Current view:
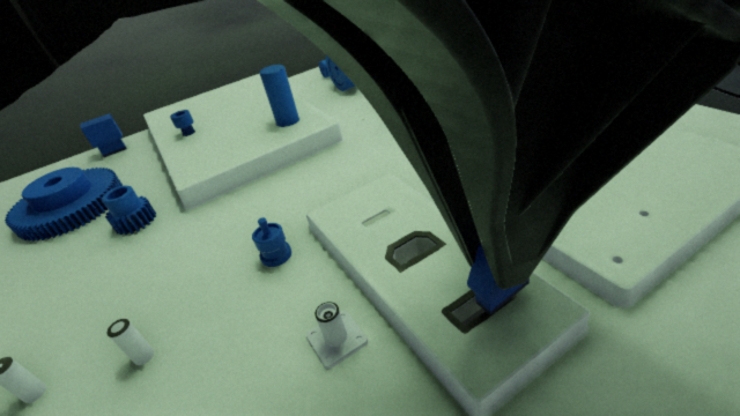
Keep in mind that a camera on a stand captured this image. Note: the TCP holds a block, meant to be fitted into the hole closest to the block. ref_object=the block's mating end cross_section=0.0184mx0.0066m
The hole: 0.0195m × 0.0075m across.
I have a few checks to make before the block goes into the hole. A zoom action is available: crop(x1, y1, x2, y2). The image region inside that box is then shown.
crop(400, 220, 580, 400)
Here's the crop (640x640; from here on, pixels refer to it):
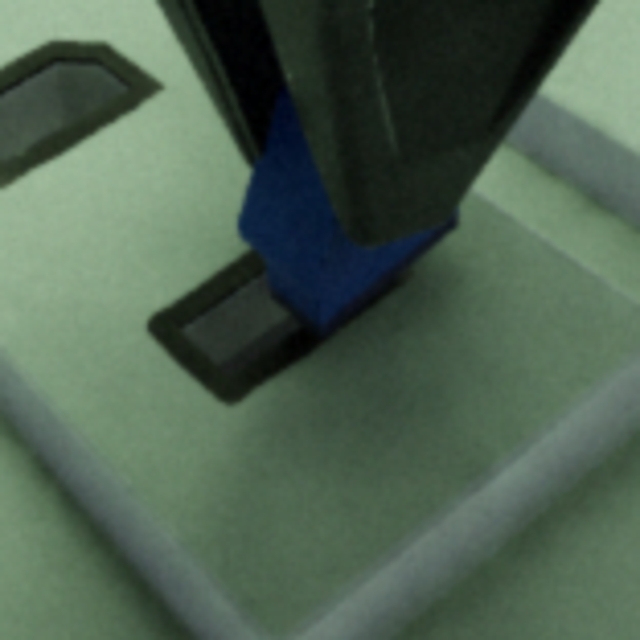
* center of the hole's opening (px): (278, 299)
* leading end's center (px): (364, 261)
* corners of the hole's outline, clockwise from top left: (175, 327), (322, 226), (379, 271), (229, 378)
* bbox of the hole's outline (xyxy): [175, 226, 379, 378]
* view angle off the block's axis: 34.6°
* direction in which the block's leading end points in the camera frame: [0.24, 0.72, 0.65]
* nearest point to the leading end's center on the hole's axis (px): (278, 277)
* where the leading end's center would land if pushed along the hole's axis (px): (362, 282)

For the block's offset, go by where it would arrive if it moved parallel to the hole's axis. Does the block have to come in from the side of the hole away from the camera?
Yes

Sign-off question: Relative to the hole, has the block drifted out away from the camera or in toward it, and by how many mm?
Out away from the camera, 3.0 mm

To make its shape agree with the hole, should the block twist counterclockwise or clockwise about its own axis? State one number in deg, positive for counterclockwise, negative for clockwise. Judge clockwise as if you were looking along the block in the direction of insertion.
-0.7

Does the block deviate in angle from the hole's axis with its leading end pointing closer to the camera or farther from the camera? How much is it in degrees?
5.0° farther

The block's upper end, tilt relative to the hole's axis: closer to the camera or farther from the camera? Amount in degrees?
5.0° closer
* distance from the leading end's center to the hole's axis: 8.4 mm
